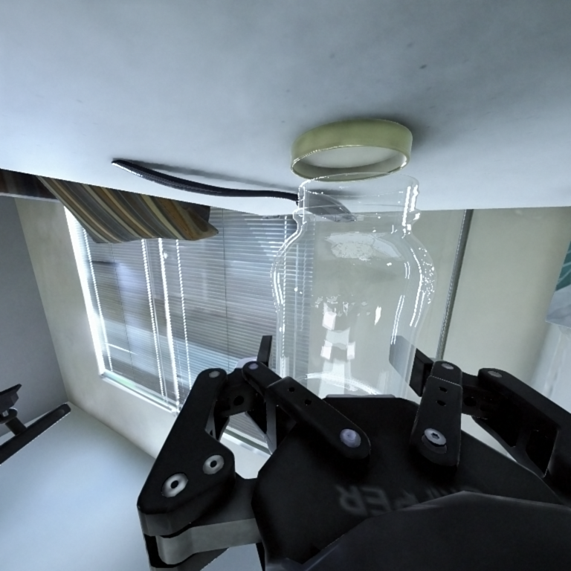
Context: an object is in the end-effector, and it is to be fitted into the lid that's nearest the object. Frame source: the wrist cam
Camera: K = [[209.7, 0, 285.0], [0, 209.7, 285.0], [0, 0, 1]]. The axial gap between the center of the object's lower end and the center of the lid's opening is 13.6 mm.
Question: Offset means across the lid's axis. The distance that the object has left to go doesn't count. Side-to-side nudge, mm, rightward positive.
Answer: -5.5 mm
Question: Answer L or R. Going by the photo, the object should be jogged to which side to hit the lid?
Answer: L
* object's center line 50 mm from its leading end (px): [346, 279]
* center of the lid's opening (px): [345, 168]
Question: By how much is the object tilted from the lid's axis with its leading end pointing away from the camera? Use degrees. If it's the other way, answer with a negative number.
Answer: -0.8
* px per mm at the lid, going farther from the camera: 0.5
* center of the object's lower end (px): [354, 186]
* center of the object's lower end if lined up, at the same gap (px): [344, 193]
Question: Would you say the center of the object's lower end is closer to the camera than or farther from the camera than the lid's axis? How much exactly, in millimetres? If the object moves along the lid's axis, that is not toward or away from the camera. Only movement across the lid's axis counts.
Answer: closer, 16.2 mm
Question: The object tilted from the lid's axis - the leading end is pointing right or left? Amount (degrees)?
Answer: right, 0.4 degrees
